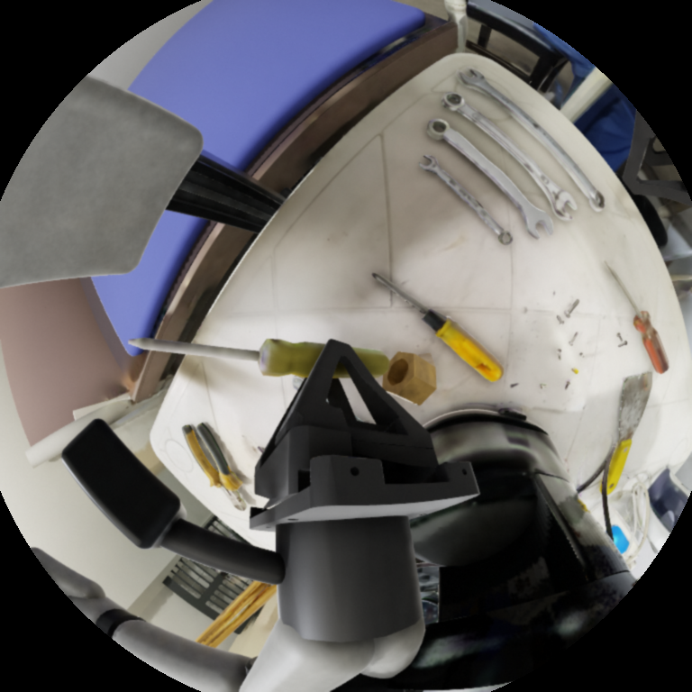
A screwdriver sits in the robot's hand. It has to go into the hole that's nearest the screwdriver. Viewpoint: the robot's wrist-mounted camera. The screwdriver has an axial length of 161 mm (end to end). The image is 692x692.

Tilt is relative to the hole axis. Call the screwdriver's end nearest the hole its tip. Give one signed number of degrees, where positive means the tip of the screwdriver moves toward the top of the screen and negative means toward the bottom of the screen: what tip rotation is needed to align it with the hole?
-18

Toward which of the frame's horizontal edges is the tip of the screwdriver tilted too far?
Toward the top edge

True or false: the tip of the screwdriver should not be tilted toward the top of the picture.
True

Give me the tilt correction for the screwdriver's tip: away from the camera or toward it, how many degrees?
Toward the camera, 10°

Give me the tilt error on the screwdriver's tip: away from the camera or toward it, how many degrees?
Away from the camera, 10°
